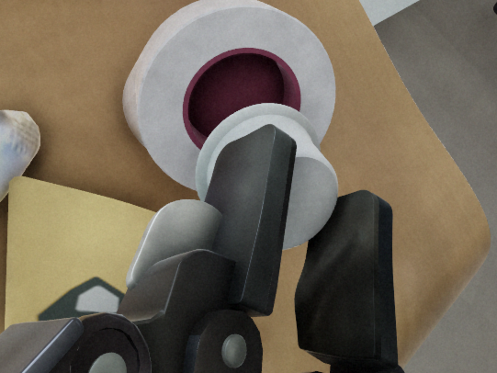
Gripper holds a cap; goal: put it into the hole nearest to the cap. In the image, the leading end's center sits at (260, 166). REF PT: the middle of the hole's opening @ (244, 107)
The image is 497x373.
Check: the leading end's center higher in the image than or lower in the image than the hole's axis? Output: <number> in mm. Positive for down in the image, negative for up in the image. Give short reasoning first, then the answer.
Leading end at (260, 166), hole at (244, 107)
Gap along the axis ≈ 33.1 mm
Pushed straight in, it lands at (234, 122)
Its miss has a component of 14.0 px down in the image
Scale that way ≈ 2.56 px/mm
Offset = 14.0 / 2.56 = 5.5 mm
Answer: 5.5
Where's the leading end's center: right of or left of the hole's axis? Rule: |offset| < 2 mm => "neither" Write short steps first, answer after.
Leading end at (260, 166), hole at (244, 107)
Gap along the axis ≈ 33.1 mm
Pushed straight in, it lands at (234, 122)
Its miss has a component of 10.4 px left
Scale that way ≈ 2.73 px/mm
Offset = 10.4 / 2.73 = 3.8 mm
Answer: Left
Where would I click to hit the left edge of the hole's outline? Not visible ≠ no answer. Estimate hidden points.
(187, 114)
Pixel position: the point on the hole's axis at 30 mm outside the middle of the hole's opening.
(269, 143)
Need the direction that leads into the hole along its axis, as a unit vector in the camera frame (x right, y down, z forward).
[-0.33, -0.32, 0.89]
